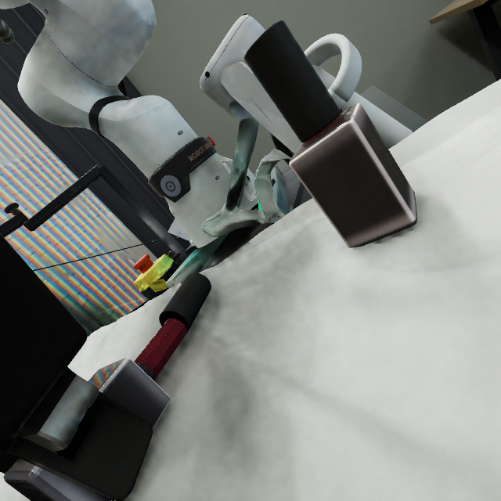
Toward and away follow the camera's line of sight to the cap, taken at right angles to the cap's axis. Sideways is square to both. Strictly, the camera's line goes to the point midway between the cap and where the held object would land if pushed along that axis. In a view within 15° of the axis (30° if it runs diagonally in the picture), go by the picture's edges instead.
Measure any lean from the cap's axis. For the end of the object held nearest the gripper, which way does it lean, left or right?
left
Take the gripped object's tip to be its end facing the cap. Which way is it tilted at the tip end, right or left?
right
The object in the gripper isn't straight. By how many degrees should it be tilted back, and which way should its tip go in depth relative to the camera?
4.1°, tip away from the camera
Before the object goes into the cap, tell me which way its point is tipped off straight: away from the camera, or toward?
Toward
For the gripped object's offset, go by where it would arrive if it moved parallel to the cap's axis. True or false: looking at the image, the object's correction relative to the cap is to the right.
False
